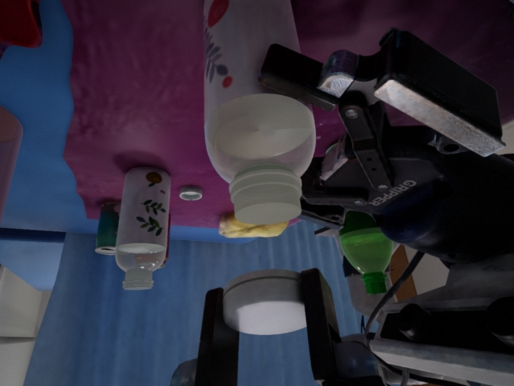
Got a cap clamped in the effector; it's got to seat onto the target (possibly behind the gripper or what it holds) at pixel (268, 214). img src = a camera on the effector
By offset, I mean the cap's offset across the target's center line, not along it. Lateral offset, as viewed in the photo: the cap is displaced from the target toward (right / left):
Left
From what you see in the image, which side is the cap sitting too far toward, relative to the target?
The left
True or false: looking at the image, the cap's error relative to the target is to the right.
False
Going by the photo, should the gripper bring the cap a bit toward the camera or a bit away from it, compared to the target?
A bit away from the camera, 12.0 mm.
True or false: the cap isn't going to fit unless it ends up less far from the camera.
False
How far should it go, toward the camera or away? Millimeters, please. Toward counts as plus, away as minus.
-12.0 mm
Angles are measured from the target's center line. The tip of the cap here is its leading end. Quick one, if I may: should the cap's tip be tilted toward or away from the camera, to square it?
Toward
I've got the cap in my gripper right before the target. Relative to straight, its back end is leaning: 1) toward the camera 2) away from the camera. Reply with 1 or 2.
1
